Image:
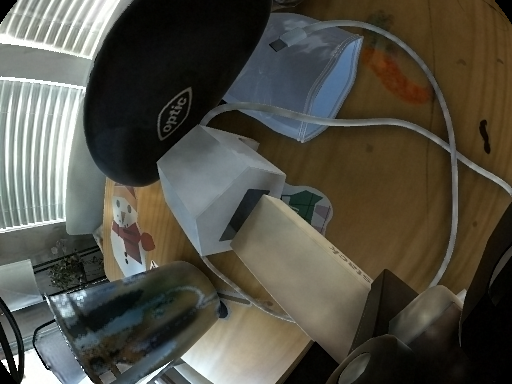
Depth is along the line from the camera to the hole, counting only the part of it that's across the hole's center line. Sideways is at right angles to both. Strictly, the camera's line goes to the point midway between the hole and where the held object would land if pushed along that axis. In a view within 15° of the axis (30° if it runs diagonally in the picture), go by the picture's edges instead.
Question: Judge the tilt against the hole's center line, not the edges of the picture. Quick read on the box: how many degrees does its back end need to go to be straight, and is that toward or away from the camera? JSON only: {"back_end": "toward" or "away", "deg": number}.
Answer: {"back_end": "away", "deg": 5}
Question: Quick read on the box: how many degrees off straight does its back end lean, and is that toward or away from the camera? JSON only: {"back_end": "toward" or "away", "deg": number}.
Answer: {"back_end": "toward", "deg": 5}
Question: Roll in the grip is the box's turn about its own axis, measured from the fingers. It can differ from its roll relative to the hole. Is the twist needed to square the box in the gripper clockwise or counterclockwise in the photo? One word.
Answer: counterclockwise
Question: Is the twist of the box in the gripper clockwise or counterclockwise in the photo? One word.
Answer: clockwise
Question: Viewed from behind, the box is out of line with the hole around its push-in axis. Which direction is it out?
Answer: Clockwise
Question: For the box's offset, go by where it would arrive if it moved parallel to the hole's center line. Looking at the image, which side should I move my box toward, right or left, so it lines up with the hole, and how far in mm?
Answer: Left, 1.5 mm
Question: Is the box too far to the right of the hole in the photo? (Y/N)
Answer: Y
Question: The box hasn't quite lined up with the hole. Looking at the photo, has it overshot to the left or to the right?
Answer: It has overshot to the right.
